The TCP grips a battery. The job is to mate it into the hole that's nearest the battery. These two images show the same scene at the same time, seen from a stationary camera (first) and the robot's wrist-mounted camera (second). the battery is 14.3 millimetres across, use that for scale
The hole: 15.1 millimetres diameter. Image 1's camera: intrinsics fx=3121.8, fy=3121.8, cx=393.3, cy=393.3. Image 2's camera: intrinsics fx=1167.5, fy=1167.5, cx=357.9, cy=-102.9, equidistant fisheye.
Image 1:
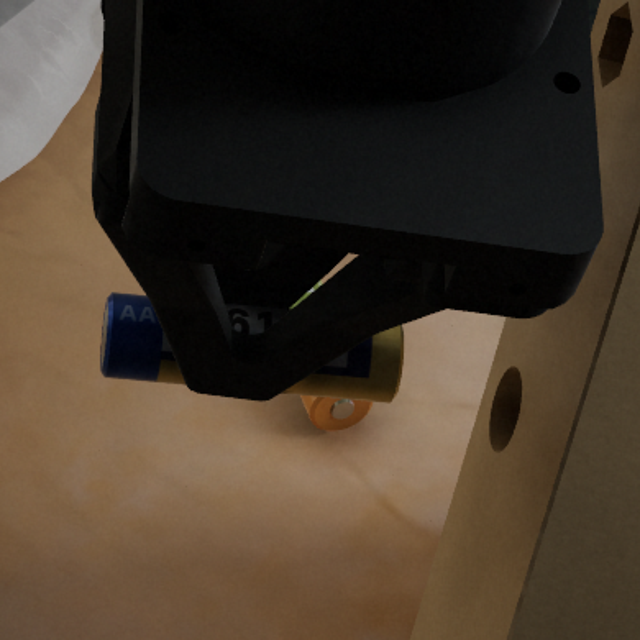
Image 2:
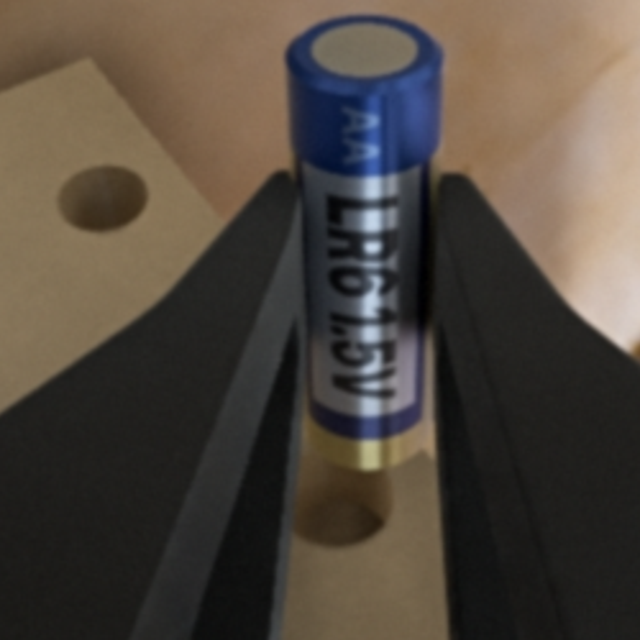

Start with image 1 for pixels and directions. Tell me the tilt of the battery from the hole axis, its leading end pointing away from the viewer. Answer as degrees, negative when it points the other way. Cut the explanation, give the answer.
-7
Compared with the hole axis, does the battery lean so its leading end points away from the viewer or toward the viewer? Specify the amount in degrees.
7° toward
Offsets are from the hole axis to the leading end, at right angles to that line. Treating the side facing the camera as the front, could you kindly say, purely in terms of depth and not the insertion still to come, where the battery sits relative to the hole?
Behind it
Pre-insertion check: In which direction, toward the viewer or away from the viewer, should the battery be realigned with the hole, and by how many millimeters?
Toward the viewer, 1.0 mm
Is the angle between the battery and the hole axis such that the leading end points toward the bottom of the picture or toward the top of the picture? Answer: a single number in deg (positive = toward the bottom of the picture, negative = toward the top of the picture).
-6
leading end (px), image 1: x=400, y=361
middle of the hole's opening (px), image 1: x=505, y=409
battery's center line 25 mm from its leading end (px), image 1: x=254, y=348
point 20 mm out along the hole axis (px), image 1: x=396, y=387
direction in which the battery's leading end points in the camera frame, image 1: [0.98, 0.09, 0.16]
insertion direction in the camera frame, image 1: [0.94, 0.19, 0.29]
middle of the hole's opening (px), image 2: x=335, y=496
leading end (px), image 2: x=367, y=429
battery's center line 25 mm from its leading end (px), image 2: x=366, y=265
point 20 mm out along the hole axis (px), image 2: x=332, y=414
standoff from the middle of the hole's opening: 19.9 mm
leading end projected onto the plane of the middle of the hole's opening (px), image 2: x=367, y=509
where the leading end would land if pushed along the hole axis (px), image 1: x=508, y=383
